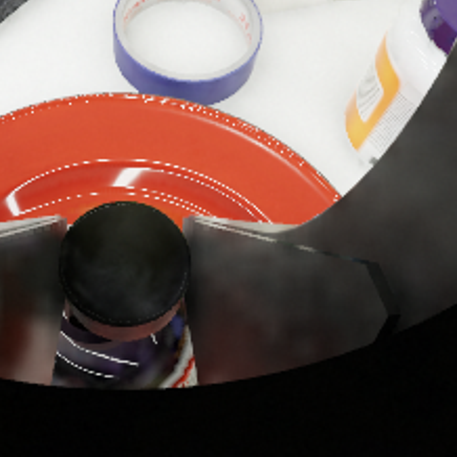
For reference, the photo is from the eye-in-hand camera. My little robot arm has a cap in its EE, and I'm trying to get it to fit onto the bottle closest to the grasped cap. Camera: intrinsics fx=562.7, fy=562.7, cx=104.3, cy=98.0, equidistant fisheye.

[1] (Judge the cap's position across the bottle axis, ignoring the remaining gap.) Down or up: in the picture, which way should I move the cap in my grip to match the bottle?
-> down
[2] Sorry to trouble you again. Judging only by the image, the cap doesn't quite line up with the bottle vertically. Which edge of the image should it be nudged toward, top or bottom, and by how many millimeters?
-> Bottom, 2.4 mm
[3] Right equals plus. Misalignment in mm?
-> 7.0 mm
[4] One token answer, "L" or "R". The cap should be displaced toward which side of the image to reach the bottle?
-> L
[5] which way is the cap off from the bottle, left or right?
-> right
